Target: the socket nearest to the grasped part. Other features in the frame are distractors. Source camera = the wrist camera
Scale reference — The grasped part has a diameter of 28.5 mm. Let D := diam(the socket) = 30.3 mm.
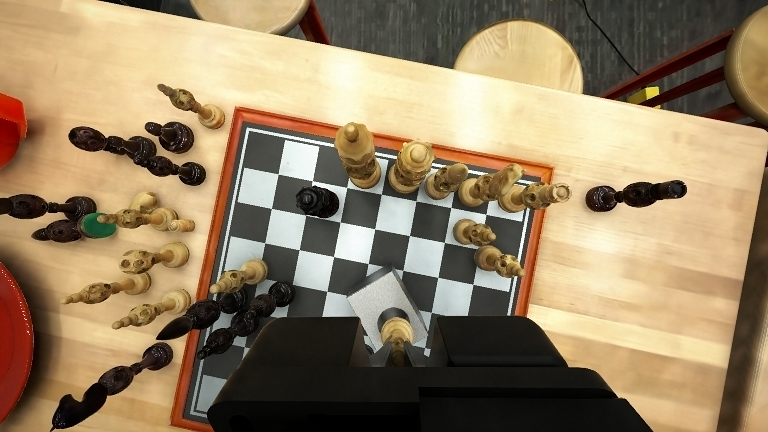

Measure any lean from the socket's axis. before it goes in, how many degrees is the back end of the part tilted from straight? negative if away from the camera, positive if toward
+13°
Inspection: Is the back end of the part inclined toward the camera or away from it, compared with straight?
The back end is inclined 13° toward the camera.
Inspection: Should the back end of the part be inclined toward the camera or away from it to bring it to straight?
The back end should be inclined 13° away from the camera.
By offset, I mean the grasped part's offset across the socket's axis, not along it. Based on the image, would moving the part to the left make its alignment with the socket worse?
No
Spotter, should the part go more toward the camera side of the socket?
Yes
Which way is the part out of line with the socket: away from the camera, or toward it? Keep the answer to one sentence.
It is out of line away from the camera.
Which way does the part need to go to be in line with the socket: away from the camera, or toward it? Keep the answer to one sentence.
It needs to go toward the camera.
